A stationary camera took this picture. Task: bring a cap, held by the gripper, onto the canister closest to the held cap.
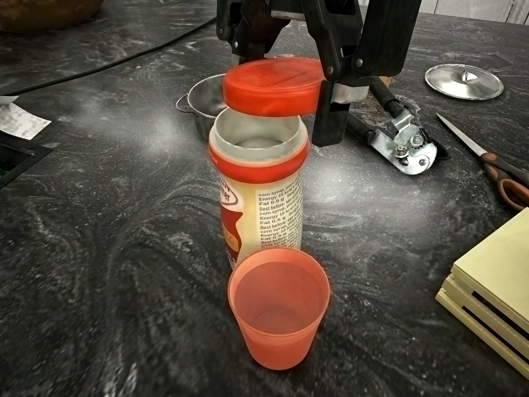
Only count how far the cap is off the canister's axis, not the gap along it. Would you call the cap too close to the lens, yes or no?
Yes
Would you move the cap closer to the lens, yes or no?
No
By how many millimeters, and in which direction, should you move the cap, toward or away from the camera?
15 mm away from the camera
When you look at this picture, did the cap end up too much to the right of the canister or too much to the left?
right
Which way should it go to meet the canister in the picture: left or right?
Left
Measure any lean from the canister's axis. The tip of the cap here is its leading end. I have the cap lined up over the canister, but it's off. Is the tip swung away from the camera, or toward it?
Toward the camera.
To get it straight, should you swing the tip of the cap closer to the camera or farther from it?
farther
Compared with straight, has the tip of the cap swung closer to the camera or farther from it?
closer
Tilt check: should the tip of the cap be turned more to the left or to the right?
left
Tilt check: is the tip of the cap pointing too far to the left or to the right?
right
